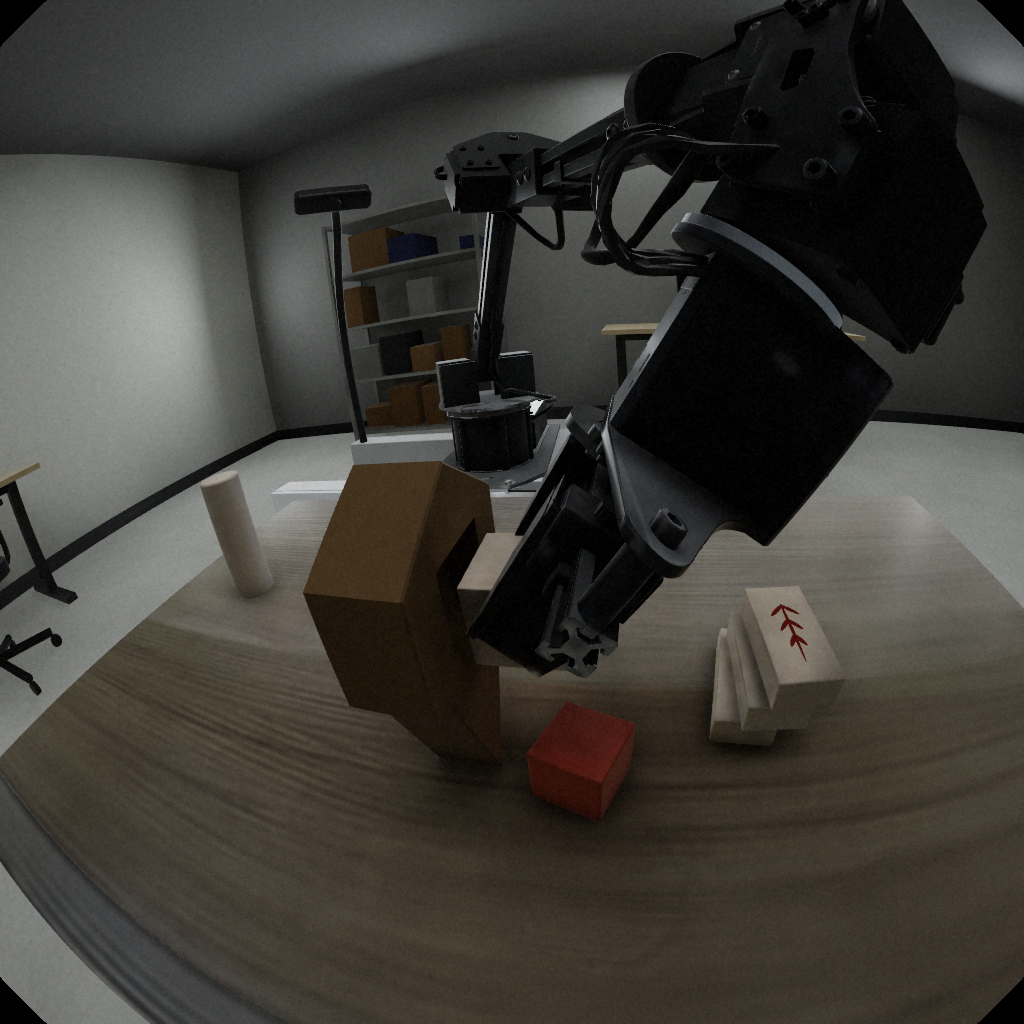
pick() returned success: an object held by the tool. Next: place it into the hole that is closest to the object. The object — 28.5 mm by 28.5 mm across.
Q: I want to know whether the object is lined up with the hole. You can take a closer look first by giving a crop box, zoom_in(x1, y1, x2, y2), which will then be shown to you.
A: zoom_in(280, 460, 610, 790)
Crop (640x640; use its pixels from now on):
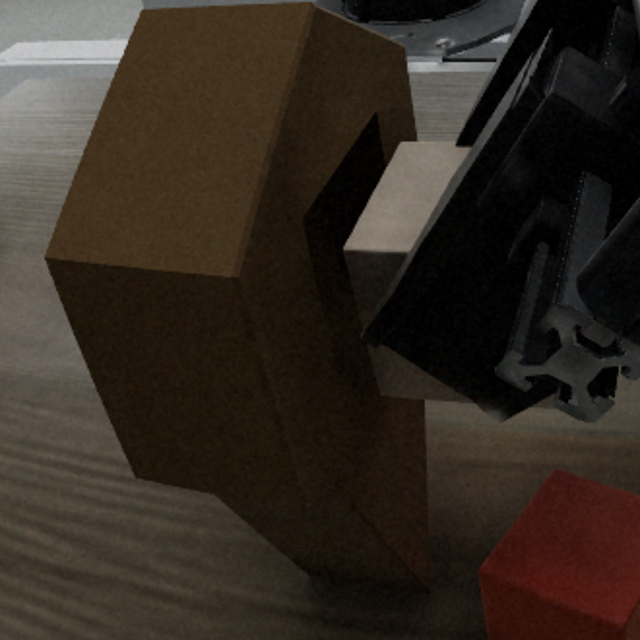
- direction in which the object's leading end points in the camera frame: [-0.96, 0.01, 0.27]
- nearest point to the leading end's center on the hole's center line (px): (378, 253)
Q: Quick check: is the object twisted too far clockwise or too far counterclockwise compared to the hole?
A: counterclockwise
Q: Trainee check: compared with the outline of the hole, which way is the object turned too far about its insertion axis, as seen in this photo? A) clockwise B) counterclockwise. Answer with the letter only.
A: B
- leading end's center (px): (389, 266)
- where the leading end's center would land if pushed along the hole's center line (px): (371, 265)
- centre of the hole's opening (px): (360, 252)
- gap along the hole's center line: 3.0 mm
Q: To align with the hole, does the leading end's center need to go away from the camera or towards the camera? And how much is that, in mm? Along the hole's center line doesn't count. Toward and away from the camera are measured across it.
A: towards, 5.4 mm
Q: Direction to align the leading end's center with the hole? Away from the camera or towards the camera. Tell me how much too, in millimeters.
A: towards, 5.4 mm
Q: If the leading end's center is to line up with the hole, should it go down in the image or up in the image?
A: up
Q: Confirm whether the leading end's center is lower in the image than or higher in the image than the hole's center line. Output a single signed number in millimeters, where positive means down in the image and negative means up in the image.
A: 2.0
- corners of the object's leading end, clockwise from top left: (400, 140), (426, 280), (379, 396), (341, 249)
